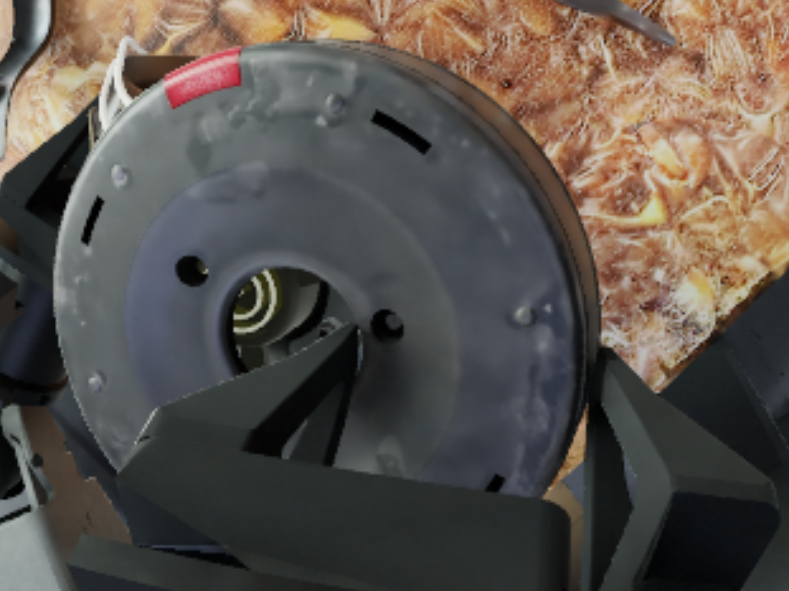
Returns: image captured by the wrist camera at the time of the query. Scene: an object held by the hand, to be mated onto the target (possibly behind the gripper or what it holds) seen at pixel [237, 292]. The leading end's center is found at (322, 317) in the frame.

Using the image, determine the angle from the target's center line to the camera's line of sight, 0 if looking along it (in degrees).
28
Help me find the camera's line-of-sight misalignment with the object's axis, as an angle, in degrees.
28
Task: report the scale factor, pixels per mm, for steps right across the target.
3.0
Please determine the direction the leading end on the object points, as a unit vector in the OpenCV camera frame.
[0.33, -0.34, 0.88]
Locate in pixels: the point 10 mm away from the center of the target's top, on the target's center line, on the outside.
(223, 300)
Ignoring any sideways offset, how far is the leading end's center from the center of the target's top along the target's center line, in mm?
10.2 mm
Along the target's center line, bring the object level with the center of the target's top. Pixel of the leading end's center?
(333, 308)
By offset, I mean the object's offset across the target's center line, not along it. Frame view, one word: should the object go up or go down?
up
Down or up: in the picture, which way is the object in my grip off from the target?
down
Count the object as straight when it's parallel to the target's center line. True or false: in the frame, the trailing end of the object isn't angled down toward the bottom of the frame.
False
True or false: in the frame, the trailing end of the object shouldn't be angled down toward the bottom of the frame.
True
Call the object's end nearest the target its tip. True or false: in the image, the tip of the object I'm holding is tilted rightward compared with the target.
True
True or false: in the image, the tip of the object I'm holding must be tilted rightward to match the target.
False
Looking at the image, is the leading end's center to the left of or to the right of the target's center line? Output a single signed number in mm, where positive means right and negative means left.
+30.8
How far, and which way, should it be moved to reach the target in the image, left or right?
30.8 mm left
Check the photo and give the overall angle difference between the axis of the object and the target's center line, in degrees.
4
